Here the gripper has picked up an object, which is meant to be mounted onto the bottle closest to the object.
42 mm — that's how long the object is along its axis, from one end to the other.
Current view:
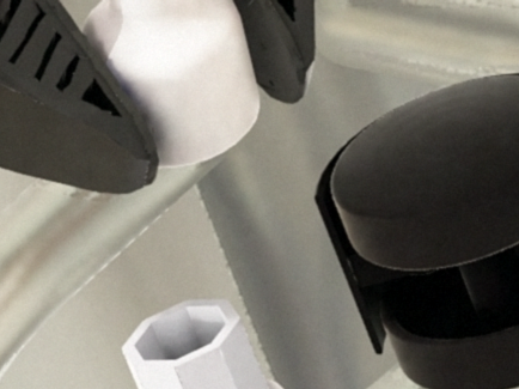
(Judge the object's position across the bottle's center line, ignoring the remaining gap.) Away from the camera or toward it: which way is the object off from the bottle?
away
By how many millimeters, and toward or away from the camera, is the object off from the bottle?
4.2 mm away from the camera.
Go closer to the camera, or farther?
Closer.
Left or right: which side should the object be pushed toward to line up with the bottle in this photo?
left
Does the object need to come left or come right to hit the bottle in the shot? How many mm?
Left, 9.3 mm
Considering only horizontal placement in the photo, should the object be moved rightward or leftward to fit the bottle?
It should be moved leftward.
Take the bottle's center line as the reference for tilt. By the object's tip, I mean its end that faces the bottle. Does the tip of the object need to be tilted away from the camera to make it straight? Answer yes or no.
no
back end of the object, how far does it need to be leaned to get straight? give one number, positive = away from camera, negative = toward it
+10°
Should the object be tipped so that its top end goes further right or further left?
left
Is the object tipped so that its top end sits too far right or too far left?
right
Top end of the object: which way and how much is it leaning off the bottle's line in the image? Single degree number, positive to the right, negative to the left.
8°
